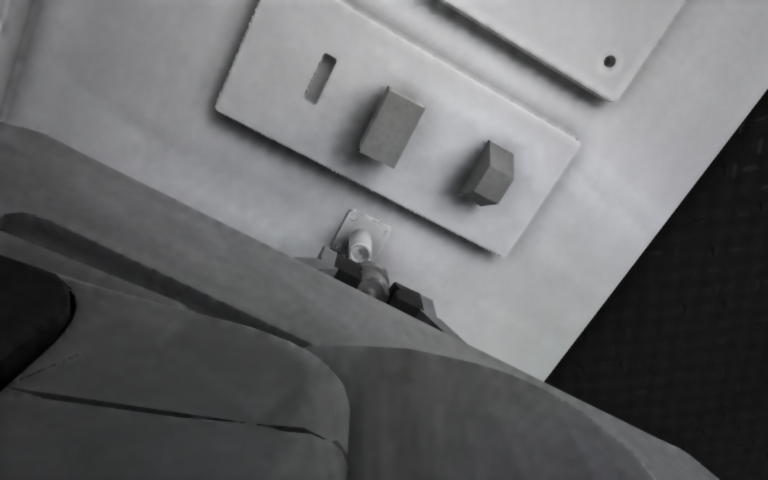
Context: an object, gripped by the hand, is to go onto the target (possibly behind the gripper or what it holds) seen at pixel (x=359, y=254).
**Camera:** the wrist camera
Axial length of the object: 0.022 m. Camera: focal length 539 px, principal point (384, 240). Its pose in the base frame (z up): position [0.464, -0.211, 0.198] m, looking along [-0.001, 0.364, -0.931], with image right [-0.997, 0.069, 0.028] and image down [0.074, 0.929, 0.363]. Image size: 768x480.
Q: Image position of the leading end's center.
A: (368, 280)
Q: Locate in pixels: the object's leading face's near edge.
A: (369, 261)
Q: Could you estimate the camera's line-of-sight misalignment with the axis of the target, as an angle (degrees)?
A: 23 deg
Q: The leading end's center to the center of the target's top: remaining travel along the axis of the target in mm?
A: 1.4 mm
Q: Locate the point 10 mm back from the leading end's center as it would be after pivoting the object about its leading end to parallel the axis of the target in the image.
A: (369, 293)
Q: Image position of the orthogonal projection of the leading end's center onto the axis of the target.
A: (359, 256)
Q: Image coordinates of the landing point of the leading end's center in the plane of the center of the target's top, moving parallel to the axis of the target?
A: (368, 279)
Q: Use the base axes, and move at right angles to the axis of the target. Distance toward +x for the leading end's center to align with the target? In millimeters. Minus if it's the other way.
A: 2.4
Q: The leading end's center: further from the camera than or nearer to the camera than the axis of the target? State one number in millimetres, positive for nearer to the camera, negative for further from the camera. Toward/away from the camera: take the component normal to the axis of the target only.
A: -9.6
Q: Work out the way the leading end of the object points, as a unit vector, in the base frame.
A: [0.00, 0.10, -1.00]
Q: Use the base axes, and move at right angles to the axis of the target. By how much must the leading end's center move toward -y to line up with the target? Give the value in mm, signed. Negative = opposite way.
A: 9.8
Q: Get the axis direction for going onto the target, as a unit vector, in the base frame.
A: [0.00, 0.00, -1.00]
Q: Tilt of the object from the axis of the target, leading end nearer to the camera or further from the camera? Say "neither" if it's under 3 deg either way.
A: Further
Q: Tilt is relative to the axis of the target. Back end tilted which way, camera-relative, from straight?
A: Toward the camera.
